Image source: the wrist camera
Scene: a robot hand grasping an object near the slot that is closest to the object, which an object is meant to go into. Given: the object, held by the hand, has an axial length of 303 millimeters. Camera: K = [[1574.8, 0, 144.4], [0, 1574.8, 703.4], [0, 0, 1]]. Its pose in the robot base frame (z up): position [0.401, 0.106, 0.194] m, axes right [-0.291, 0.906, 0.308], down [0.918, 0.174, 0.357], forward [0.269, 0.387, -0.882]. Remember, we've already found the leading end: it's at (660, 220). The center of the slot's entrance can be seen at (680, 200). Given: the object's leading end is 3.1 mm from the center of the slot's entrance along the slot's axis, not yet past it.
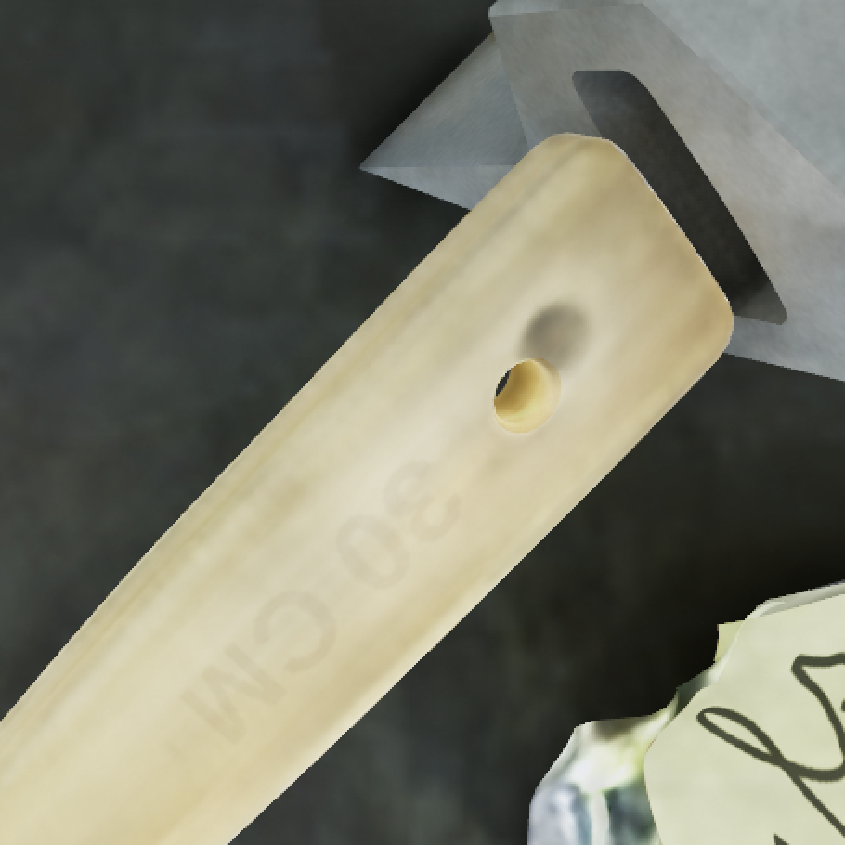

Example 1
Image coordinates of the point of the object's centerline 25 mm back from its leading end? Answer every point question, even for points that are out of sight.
(455, 427)
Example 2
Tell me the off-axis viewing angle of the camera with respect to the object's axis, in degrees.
72 degrees
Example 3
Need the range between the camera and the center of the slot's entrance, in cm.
15.4 cm
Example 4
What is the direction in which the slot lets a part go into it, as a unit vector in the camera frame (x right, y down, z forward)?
[0.71, -0.70, -0.04]
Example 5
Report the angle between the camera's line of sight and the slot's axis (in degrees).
67 degrees
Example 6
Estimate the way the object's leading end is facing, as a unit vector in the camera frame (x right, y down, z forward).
[0.70, -0.71, -0.11]
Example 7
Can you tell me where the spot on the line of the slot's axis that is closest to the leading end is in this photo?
(655, 225)
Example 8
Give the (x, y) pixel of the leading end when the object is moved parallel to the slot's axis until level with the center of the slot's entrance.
(685, 195)
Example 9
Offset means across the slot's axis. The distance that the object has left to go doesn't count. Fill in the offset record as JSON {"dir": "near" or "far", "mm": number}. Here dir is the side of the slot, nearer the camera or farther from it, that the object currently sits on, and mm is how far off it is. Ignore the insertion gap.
{"dir": "near", "mm": 1.5}
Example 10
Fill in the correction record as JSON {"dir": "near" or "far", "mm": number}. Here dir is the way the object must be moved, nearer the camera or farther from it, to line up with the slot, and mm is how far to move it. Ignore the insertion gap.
{"dir": "far", "mm": 1.5}
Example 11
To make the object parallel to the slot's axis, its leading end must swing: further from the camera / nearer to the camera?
Further
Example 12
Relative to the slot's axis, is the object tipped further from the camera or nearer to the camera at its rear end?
Further
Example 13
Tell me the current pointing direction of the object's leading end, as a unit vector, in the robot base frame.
[-0.88, 0.46, 0.06]
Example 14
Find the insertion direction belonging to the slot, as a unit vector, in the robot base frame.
[-0.86, 0.50, 0.00]
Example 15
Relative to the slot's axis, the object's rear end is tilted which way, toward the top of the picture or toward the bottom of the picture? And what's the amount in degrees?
Down, 1 degree
